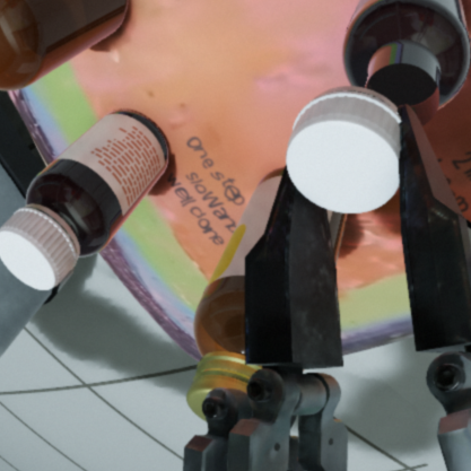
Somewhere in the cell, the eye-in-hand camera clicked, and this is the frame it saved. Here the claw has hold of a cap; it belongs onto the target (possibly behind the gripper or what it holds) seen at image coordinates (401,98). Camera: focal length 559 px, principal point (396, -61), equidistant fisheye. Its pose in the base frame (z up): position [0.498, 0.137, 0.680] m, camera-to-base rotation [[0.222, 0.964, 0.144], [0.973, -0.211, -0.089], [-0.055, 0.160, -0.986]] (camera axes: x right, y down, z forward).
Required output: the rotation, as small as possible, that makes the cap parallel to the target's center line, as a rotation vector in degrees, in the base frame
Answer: [-3, -2, 0]
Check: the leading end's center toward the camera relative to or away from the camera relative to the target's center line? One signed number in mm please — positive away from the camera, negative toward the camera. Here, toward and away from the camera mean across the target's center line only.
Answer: +6
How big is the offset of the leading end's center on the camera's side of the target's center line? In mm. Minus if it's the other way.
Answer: -6
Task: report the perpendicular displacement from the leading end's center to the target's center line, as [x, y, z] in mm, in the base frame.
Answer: [-1.1, 11.7, 0.0]
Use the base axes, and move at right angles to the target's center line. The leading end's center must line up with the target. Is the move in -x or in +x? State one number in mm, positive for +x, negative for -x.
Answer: -1
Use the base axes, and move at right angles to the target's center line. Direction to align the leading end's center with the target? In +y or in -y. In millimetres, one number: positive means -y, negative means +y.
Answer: -12
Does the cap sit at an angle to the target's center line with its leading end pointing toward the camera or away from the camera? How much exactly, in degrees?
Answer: 3 degrees toward
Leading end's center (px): (354, 132)
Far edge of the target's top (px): (394, 130)
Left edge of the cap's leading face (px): (301, 121)
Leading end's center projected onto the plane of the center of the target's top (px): (360, 109)
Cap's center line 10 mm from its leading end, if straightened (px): (349, 153)
